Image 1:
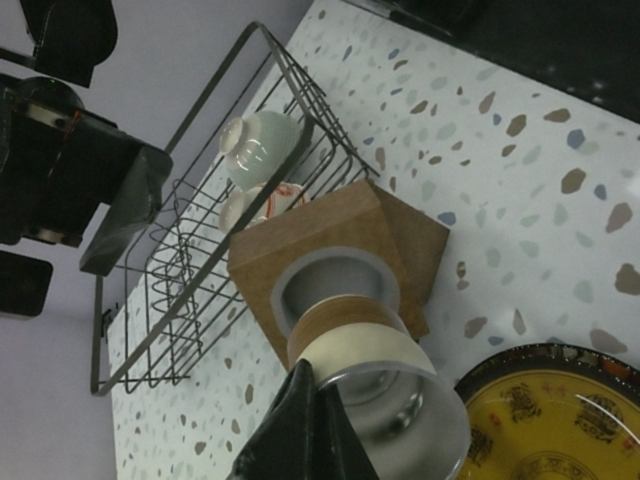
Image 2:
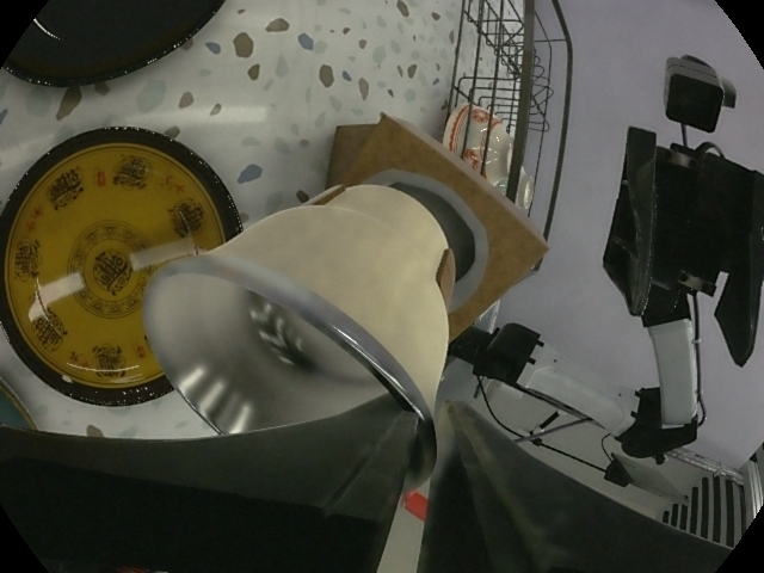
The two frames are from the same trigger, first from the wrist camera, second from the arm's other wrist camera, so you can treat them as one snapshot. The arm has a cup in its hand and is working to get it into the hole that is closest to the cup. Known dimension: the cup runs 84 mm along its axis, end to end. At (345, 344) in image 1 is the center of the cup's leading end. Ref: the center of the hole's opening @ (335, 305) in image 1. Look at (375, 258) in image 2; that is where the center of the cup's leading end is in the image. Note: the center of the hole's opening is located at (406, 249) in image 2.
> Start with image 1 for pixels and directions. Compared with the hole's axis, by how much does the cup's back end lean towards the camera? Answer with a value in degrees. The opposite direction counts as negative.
8
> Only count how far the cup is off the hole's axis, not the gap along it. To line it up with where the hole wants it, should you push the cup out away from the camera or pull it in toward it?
Pull in
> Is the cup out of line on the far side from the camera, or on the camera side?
On the far side from the camera, 6.7 mm.
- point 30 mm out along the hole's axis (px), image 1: (343, 334)
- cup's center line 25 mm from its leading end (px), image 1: (353, 368)
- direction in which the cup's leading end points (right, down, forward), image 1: [-0.10, -0.29, 0.95]
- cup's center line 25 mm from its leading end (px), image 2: (353, 287)
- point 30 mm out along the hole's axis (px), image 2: (386, 269)
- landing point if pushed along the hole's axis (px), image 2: (398, 239)
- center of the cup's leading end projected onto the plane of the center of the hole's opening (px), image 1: (337, 314)
